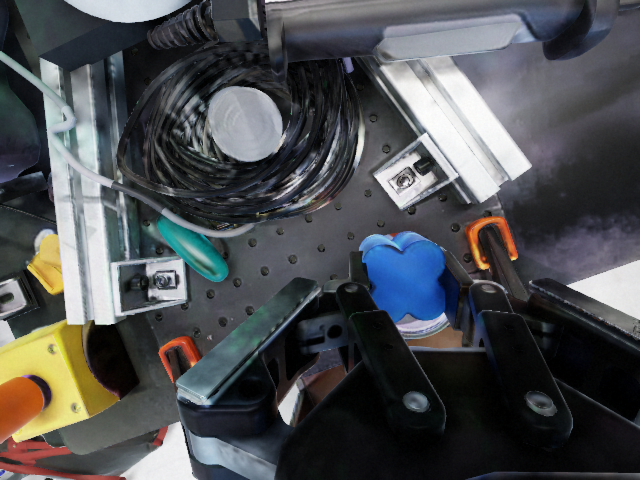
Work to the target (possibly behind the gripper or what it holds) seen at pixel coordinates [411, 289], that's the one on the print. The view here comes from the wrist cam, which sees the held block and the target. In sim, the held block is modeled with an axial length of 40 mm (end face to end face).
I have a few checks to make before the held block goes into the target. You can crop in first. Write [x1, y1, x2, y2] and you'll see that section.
[250, 170, 490, 410]
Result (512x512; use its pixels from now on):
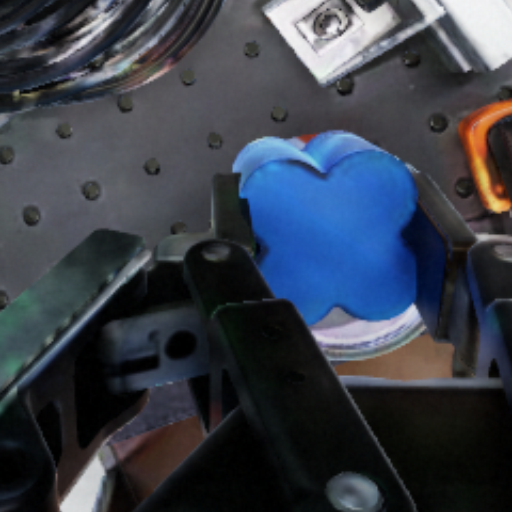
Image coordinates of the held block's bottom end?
[305, 203]
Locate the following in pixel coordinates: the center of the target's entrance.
[343, 254]
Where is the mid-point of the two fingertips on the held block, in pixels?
[315, 207]
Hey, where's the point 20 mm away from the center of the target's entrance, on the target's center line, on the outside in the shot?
[357, 272]
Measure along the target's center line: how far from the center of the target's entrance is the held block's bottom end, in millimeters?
22.6 mm
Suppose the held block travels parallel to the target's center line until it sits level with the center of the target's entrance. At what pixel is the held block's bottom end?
[295, 190]
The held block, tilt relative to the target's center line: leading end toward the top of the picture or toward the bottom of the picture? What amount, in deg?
2° up
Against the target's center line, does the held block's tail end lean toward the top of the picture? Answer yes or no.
no
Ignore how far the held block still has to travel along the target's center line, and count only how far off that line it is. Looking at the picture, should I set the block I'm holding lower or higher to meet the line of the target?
lower
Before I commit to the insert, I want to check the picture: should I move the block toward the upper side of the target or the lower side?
Move it toward the lower side in the picture.
